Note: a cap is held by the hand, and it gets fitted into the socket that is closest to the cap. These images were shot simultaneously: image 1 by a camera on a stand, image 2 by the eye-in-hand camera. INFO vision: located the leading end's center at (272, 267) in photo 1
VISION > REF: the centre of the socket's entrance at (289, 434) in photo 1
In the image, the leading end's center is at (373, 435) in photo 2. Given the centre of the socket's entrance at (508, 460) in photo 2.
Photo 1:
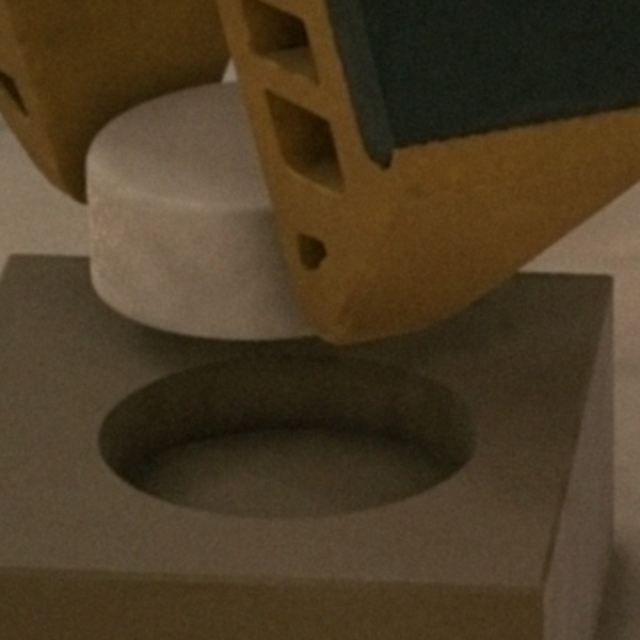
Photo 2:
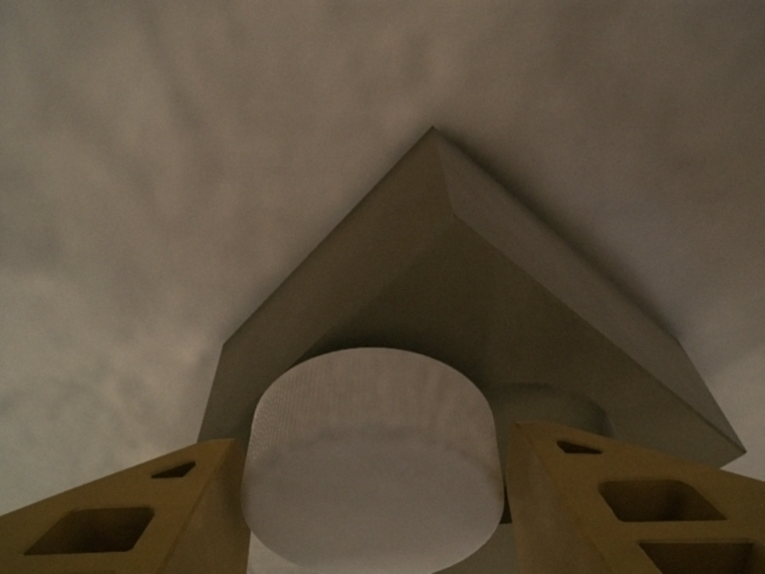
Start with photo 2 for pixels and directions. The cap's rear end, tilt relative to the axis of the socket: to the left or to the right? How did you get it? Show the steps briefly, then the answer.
Leading end at (373, 435)
10 mm back along its center line: (372, 492)
If it were straight, that would be at (374, 491)
The difference has a component of 2.4 px to the left
At about 7.23 px/mm, that's 2.4 / 7.23 = 0.3 mm
Its rear end leans asin(0.3 / 10) = 2° that way, so its leading end points to the right
So: Left
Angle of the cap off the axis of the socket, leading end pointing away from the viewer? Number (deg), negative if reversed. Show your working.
Leading end at (373, 435)
10 mm back along its center line: (372, 492)
If it were straight, that would be at (374, 491)
The difference has a component of 0.6 px away from the viewer
At about 4.59 px/mm, that's 0.6 / 4.59 = 0.1 mm
Its rear end leans asin(0.1 / 10) = 1° that way, so its leading end points toward the viewer
So: -1
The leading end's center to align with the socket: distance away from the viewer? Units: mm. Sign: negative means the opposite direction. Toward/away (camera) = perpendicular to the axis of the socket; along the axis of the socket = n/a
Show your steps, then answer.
Photo 2: leading end at (373, 435), socket at (508, 460)
Photo 1: leading end at (272, 267), socket at (289, 434)
Let g be the gap along the axis, d the offset away from photo 2's camera, and s the offset to the right in photo 2
s ≈ -20.8 mm
In photo 2 it looks -7.1 mm out along the axis: 0.79 g + 0.61 d + 0.07 s = -7.1
In photo 1 it looks 16.7 mm out along the axis: 0.9 g - 0.28 d - 0.32 s = 16.7
Solving: g = 5.9 mm, d = -16.9 mm
So: 16.9
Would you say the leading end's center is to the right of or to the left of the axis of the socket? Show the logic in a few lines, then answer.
Leading end at (373, 435), socket at (508, 460)
Gap along the axis ≈ 5.8 mm
Pushed straight in, it lands at (373, 407)
Its miss has a component of 126.7 px to the left
Scale that way ≈ 6.1 px/mm
Offset = 126.7 / 6.1 = 20.8 mm
So: Left
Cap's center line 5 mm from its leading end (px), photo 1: (270, 220)
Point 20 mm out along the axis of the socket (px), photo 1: (284, 243)
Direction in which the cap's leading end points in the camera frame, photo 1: [0.04, 0.90, 0.44]
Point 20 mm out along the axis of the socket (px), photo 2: (534, 571)
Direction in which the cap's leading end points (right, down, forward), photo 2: [0.00, -0.60, 0.80]
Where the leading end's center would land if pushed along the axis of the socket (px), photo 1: (274, 320)
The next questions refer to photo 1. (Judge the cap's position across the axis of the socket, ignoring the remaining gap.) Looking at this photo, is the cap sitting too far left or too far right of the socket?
It's sitting too far left.
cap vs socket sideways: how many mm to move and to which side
1.2 mm, right
